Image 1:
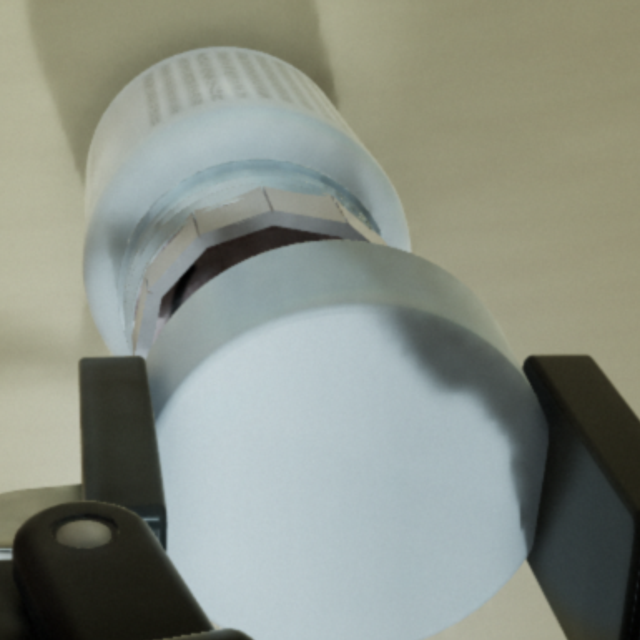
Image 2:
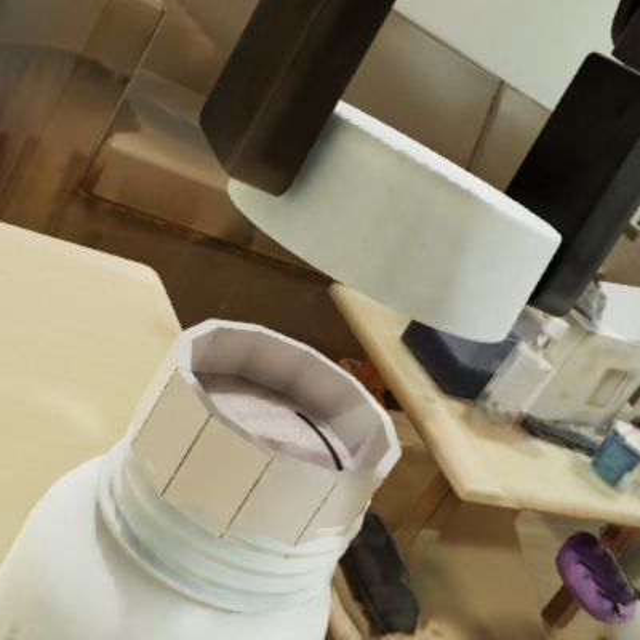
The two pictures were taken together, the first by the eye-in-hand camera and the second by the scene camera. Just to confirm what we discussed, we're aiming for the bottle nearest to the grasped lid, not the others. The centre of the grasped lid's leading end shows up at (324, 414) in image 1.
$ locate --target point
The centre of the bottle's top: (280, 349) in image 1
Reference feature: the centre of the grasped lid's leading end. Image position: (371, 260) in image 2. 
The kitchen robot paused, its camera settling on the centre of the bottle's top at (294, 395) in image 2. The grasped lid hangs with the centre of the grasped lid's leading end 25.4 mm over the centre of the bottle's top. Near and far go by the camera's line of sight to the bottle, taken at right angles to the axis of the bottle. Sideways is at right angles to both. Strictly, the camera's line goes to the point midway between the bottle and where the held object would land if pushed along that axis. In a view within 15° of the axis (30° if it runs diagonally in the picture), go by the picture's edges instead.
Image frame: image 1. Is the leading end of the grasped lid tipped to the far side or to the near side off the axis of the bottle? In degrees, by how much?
near side, 6°
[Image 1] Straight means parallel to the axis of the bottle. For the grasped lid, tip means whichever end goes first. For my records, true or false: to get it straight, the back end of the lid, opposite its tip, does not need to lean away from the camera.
True
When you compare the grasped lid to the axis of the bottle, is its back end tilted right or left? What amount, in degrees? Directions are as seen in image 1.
left, 2°
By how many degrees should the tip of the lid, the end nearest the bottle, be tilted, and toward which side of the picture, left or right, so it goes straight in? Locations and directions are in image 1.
2° to the left
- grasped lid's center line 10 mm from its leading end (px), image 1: (337, 459)
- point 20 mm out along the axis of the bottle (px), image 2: (361, 290)
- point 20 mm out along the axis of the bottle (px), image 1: (299, 408)
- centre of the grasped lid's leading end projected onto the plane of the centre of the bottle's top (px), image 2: (284, 397)
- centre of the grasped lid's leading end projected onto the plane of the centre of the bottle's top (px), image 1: (296, 339)
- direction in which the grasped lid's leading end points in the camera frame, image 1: [0.01, -0.42, 0.91]
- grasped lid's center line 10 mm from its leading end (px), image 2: (405, 199)
